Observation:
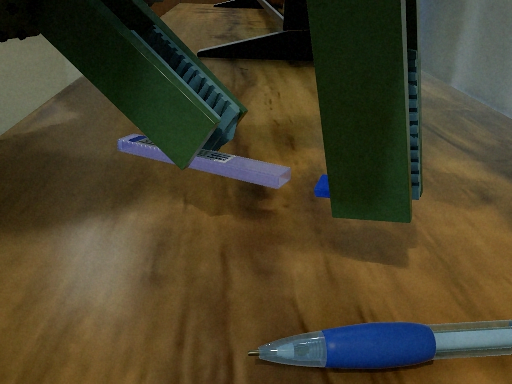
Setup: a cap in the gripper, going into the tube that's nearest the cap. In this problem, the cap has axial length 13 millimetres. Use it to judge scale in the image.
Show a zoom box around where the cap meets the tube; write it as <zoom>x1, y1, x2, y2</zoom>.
<zoom>250, 130, 350, 230</zoom>
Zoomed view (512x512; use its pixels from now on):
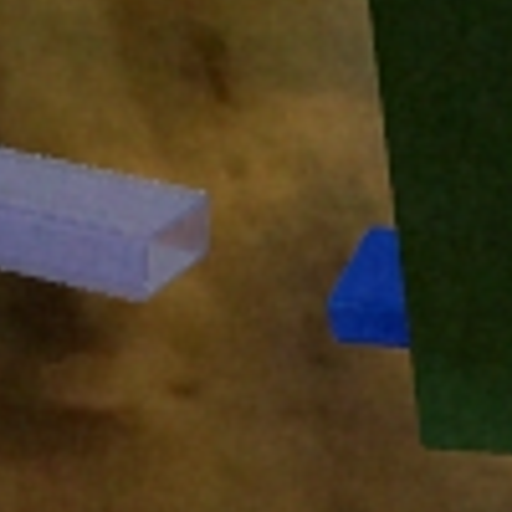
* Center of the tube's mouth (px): (177, 247)
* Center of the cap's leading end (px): (351, 283)
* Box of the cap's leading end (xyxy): [324, 222, 376, 346]
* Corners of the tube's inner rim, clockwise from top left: (148, 242), (208, 200), (205, 251), (144, 295)
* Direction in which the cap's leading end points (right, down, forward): [-0.89, -0.06, 0.44]
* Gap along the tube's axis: 12.5 mm
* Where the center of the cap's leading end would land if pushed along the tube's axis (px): (178, 244)
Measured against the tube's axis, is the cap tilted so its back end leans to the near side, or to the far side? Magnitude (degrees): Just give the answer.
Near side, 1°
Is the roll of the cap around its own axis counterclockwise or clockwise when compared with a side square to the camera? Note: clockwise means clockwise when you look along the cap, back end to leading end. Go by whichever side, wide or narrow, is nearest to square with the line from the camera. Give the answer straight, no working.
Counterclockwise
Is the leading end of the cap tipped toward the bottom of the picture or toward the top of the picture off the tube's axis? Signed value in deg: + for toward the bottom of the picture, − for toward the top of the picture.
9
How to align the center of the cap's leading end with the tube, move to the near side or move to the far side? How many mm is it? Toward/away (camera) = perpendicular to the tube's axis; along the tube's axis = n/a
Near side, 0.1 mm
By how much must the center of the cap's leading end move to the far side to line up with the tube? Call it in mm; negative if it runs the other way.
-0.1
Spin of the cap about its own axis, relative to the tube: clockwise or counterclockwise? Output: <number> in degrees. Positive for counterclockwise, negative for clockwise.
15
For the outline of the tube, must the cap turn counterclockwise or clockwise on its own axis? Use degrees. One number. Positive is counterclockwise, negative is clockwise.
-15
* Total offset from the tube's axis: 0.2 mm
